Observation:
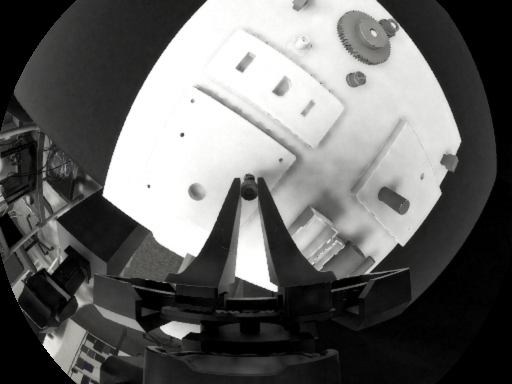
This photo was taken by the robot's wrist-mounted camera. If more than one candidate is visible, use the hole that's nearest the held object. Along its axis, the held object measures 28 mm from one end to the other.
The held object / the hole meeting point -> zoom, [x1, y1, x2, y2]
[200, 120, 300, 220]
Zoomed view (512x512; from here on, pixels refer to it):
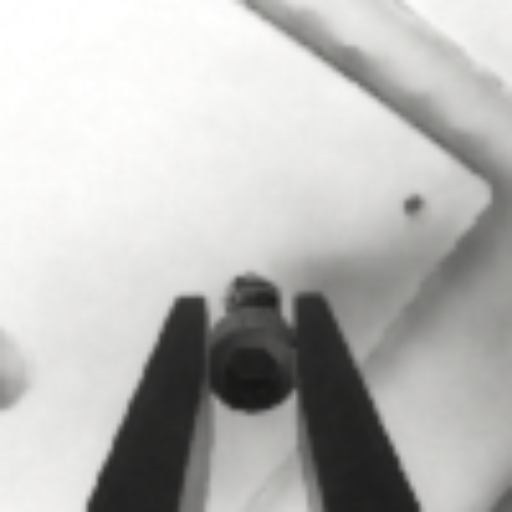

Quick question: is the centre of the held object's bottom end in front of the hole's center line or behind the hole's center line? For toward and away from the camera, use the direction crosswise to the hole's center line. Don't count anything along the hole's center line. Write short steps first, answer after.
Leading end at [254, 299], hole at [250, 299]
Gap along the axis ≈ 8.1 mm
Pushed straight in, it lands at [254, 284]
Its miss has a component of 14.2 px toward the viewer
Scale that way ≈ 5.62 px/mm
Offset = 14.2 / 5.62 = 2.5 mm
Final answer: In front

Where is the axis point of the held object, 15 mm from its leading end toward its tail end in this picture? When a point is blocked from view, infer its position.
[253, 334]

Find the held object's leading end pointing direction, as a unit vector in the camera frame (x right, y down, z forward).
[-0.02, -0.41, 0.91]

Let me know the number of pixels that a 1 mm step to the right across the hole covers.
5.9

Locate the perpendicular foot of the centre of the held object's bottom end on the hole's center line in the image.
[250, 314]
